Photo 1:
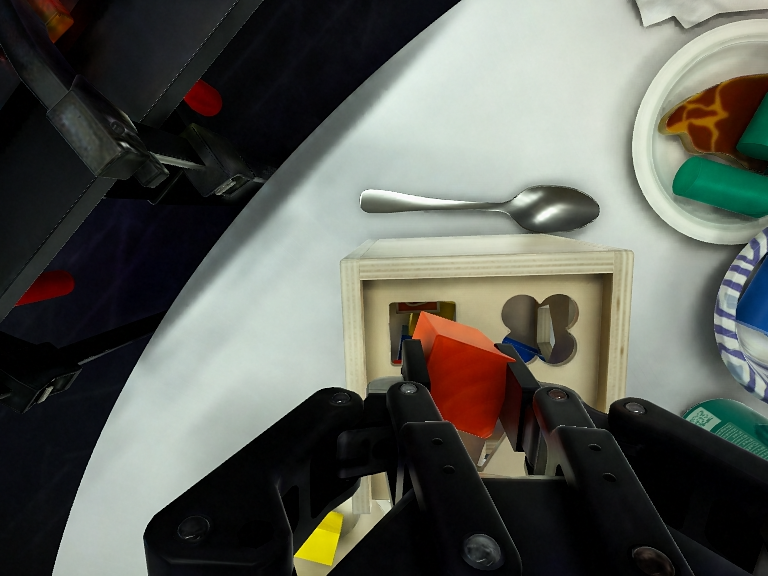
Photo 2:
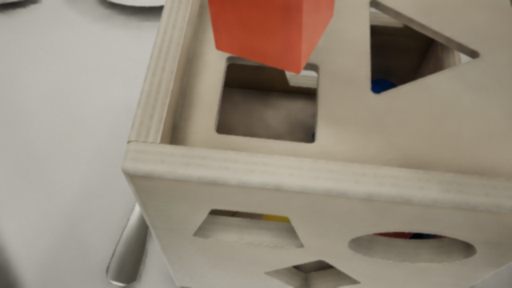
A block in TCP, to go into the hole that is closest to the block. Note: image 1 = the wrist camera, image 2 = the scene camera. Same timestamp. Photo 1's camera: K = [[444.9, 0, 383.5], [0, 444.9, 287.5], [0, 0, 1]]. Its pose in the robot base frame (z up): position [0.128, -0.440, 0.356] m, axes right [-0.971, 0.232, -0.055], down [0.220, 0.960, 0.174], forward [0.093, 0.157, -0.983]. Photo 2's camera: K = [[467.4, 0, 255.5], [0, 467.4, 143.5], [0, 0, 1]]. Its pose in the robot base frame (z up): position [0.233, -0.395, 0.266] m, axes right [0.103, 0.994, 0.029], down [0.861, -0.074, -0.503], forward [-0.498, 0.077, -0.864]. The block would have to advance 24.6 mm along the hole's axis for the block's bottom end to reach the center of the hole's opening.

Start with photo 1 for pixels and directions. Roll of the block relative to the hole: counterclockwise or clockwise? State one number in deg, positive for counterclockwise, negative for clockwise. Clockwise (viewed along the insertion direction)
-20

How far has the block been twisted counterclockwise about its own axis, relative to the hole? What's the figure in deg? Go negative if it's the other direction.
-20

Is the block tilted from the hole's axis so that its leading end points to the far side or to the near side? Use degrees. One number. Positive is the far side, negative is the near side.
5

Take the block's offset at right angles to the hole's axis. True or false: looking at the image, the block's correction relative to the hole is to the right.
False

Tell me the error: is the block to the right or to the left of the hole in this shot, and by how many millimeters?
To the right, 7.3 millimeters

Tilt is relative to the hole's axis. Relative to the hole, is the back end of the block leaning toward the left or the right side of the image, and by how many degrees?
Toward the right side, 4 degrees

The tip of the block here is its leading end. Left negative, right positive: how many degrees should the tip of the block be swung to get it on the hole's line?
4°
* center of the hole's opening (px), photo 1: (422, 334)
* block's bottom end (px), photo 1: (440, 348)
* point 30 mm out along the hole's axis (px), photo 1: (424, 352)
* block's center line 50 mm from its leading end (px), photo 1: (458, 378)
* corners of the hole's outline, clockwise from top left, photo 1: (388, 302), (456, 301), (456, 365), (390, 366)
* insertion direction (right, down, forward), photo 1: [0.05, -0.17, 0.98]
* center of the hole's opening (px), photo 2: (269, 97)
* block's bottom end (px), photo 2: (275, 33)
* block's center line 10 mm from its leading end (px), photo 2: (274, 8)
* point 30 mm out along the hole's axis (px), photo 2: (274, 38)
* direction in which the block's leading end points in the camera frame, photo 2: [0.06, 0.56, 0.83]
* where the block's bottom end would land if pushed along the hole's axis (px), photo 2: (271, 80)
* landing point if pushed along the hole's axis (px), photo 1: (437, 334)
